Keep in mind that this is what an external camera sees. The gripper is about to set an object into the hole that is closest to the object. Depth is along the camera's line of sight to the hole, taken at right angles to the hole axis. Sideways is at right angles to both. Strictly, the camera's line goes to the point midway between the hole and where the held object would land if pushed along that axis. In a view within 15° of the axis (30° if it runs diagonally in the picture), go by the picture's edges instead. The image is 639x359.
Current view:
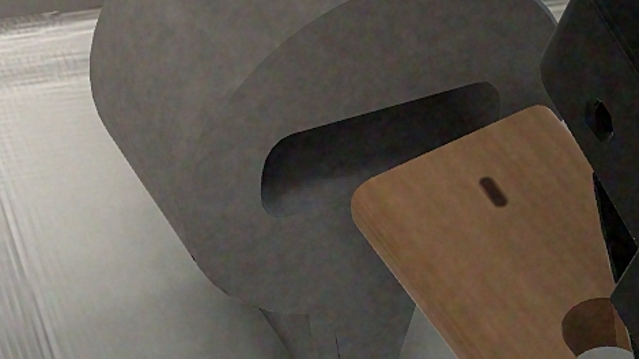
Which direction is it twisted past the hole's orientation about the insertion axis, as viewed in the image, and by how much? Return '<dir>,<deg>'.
counterclockwise,11.3
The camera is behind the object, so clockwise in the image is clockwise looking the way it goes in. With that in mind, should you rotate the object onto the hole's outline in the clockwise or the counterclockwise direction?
Rotate it in the clockwise direction.
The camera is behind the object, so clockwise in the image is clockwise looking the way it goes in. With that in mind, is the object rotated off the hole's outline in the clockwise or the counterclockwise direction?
It's rotated off in the counterclockwise direction.
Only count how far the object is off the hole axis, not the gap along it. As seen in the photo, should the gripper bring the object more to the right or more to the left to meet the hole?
It should bring it more to the left.
